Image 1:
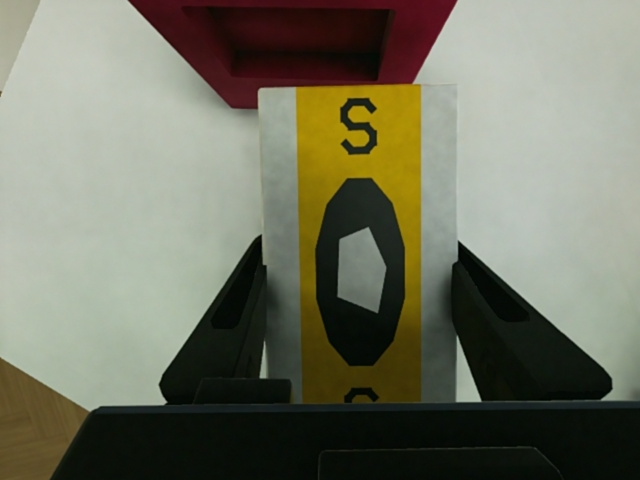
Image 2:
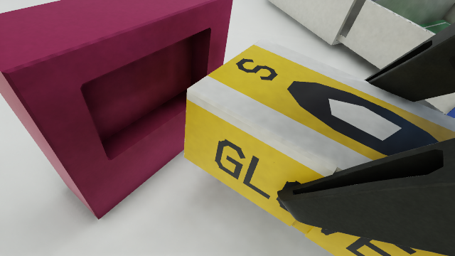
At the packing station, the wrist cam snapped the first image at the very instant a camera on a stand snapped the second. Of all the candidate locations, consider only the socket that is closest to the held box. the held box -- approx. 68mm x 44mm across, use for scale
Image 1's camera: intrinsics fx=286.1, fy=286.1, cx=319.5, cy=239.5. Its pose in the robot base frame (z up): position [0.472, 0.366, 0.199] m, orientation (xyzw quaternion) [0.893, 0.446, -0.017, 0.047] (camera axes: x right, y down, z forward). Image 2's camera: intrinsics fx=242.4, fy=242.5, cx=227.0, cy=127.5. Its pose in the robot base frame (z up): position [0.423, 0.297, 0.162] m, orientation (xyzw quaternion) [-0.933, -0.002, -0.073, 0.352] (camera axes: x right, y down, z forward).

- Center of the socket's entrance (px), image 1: (296, 50)
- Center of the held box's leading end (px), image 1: (351, 110)
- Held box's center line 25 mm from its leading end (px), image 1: (352, 171)
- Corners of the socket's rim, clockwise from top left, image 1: (178, 5), (397, 9), (377, 81), (231, 77)
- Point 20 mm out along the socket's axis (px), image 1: (293, 101)
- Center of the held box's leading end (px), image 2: (224, 93)
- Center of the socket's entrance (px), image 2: (161, 92)
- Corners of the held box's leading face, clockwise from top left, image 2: (185, 87), (262, 36), (246, 97), (182, 157)
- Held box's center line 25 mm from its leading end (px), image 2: (265, 115)
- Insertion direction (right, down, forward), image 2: [-0.78, -0.53, 0.32]
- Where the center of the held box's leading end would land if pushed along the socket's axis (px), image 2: (194, 75)
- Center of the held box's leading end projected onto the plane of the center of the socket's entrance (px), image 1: (355, 53)

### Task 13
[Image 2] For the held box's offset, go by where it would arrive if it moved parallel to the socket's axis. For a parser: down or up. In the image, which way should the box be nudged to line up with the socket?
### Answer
down

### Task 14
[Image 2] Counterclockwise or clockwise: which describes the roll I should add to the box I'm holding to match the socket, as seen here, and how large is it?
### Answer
Counterclockwise, 3°.

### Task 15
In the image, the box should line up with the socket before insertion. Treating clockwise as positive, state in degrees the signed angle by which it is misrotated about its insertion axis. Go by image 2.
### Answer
+3°

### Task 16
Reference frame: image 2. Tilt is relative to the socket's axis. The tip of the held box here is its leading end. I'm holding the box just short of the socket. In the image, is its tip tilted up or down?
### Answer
Down

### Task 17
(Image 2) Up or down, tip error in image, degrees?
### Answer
Down 4°

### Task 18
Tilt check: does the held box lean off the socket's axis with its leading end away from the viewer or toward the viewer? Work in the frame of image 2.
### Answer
Toward

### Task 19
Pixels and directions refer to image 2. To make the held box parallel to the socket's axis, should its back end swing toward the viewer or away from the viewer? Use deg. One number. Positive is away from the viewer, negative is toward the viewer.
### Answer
-2

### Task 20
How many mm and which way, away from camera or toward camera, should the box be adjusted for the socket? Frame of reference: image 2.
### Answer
17 mm toward the camera.
